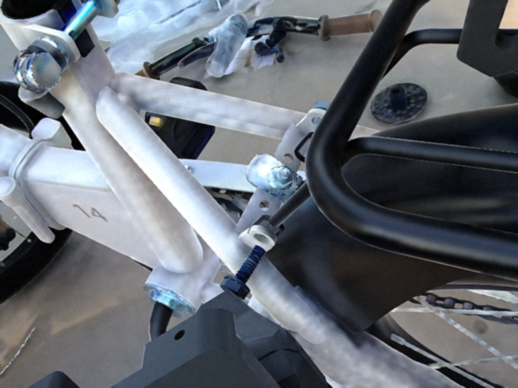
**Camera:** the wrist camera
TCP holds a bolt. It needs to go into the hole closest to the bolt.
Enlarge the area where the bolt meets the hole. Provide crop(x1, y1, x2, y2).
crop(190, 190, 300, 300)
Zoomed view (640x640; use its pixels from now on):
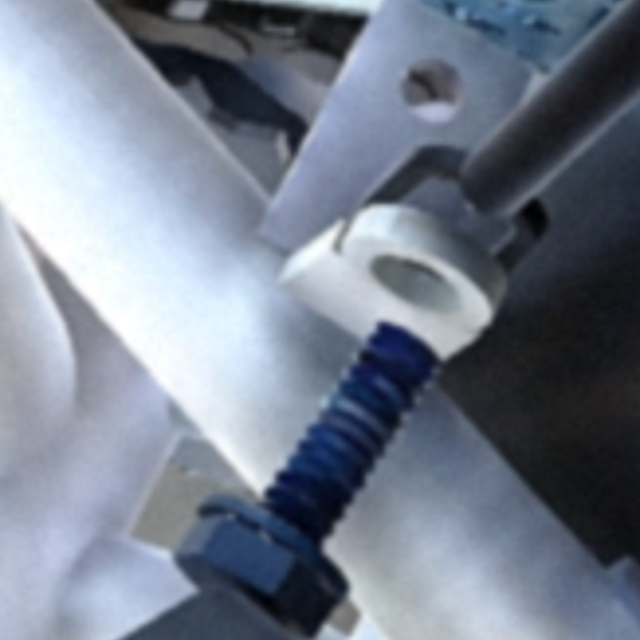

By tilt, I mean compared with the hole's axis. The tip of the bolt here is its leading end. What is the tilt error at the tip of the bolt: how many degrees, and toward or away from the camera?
5° toward the camera

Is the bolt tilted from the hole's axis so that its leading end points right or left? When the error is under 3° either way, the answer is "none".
right

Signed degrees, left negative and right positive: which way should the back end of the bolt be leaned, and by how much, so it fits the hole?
+7°
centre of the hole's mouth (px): [416, 284]
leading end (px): [408, 345]
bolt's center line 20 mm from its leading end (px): [254, 579]
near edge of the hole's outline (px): [425, 265]
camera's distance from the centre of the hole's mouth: 22.0 cm
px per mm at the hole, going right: 13.9
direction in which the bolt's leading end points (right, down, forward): [0.53, -0.75, 0.40]
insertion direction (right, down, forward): [0.41, -0.78, 0.48]
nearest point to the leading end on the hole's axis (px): [385, 344]
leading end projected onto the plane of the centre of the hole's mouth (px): [438, 285]
